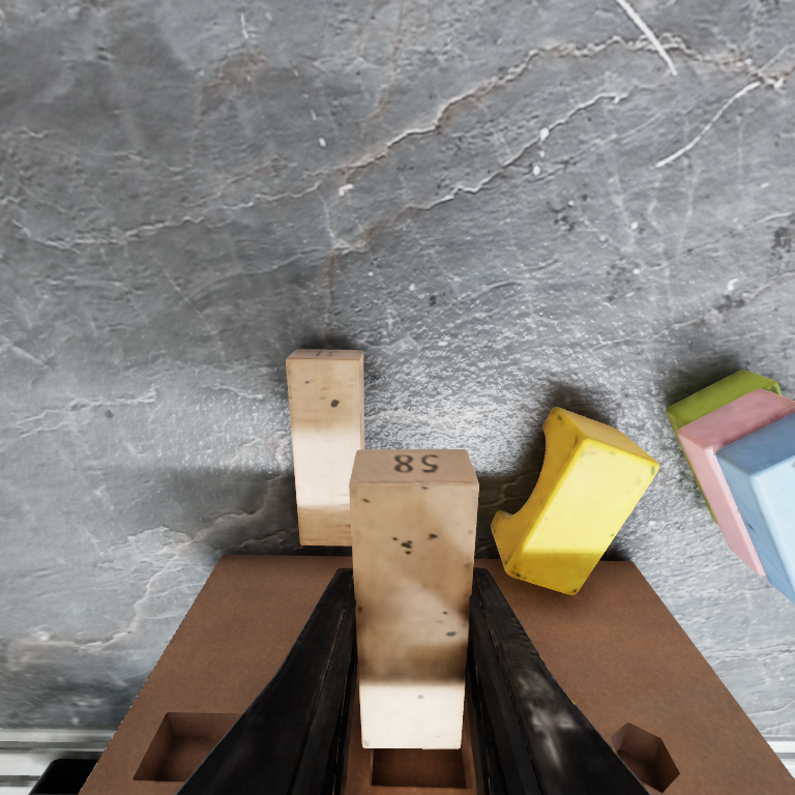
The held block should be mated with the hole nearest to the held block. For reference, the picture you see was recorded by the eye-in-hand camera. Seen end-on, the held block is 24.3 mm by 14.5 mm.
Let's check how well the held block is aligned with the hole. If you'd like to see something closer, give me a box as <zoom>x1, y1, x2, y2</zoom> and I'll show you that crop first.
<zoom>160, 325, 630, 795</zoom>
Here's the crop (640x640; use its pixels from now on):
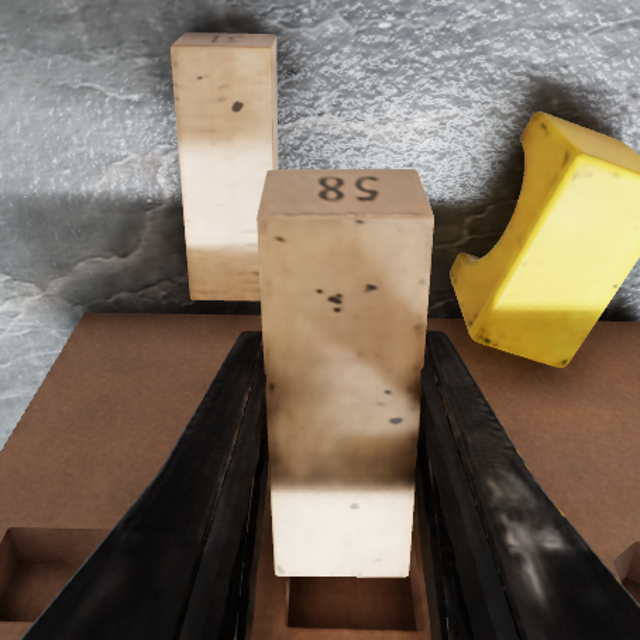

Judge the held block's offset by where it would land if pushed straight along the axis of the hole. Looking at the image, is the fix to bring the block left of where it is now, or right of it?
The fix is to bring it right.

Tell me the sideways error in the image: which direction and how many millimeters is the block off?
Left, 3 mm

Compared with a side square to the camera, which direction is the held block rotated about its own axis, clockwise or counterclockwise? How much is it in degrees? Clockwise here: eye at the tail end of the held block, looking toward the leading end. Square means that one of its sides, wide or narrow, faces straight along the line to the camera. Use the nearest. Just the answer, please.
2° counterclockwise

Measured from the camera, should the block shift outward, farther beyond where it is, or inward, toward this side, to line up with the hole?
Inward

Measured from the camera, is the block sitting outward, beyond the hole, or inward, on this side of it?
Outward

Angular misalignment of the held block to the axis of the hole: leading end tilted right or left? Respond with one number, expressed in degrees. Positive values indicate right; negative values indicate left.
1

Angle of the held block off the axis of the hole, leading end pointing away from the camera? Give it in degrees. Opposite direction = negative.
0

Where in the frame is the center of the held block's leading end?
[340, 535]

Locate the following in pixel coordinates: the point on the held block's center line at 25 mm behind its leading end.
[341, 439]

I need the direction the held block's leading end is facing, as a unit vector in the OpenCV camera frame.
[0.00, 0.94, 0.33]

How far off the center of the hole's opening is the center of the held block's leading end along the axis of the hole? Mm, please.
10 mm

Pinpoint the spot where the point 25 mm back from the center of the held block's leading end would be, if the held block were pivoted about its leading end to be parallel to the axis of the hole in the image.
[343, 440]

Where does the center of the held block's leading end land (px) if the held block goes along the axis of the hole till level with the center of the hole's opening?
[339, 568]
